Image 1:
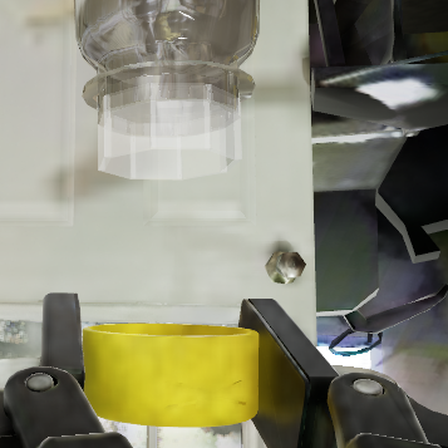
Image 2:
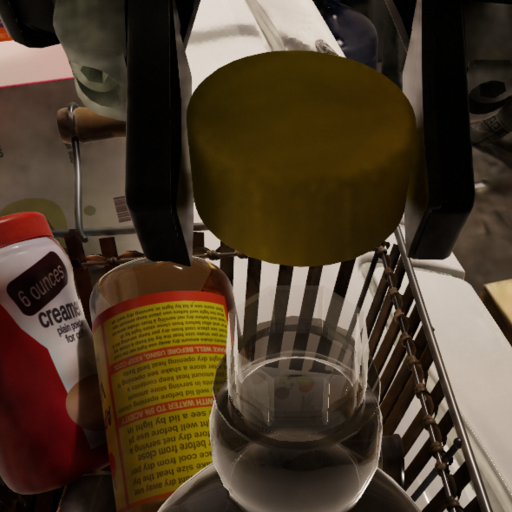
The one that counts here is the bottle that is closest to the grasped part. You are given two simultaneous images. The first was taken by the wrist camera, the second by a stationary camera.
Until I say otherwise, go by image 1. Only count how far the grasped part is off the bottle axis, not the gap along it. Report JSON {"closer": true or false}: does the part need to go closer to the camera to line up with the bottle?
{"closer": true}
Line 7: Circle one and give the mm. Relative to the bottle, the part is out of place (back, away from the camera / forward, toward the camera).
Back, away from the camera, 1.6 mm
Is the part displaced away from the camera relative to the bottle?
Yes
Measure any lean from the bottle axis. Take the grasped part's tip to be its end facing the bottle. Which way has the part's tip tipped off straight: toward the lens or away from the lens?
Toward the lens, by 6°.
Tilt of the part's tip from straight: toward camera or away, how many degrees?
Toward, 6°
